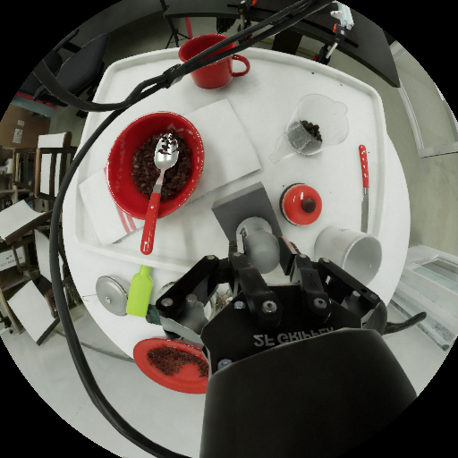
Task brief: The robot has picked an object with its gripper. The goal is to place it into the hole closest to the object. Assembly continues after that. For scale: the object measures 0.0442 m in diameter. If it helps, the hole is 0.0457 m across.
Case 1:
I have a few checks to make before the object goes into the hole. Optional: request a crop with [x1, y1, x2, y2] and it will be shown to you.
[190, 210, 300, 320]
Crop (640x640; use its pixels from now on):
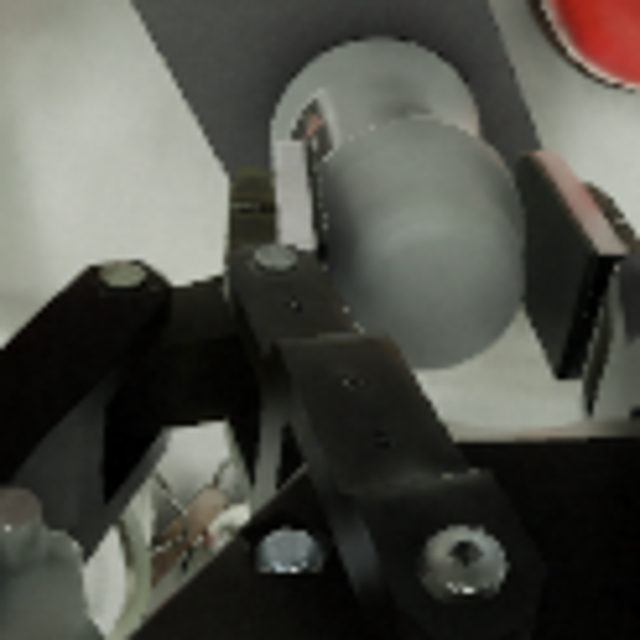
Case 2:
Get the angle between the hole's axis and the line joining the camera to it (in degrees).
29.0
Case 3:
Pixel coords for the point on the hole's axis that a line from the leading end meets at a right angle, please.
(379, 148)
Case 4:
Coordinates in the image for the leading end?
(375, 139)
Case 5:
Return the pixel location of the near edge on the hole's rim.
(361, 38)
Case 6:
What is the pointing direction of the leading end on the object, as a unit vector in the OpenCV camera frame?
[0.00, -0.31, 0.95]
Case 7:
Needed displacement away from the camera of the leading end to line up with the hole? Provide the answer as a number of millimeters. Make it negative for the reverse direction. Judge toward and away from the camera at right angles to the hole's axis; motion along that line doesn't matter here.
2.2
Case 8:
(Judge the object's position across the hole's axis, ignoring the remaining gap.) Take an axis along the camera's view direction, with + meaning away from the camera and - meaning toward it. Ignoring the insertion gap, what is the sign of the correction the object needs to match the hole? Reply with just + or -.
+
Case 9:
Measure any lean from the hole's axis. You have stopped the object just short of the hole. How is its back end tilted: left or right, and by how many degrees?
Right, 4.5°
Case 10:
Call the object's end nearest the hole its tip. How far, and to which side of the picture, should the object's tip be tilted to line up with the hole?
4.5° to the right
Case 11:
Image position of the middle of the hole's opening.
(376, 133)
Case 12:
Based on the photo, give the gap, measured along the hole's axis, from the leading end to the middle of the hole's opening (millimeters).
6.5
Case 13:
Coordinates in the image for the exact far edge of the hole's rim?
(390, 219)
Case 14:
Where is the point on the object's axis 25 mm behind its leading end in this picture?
(392, 184)
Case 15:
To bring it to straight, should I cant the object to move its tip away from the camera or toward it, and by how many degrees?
Tip toward the camera, 8.7°
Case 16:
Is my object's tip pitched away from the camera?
Yes.
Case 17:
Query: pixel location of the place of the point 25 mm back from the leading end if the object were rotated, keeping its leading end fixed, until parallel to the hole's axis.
(385, 203)
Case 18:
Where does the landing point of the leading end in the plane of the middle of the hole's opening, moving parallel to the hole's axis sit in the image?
(372, 124)
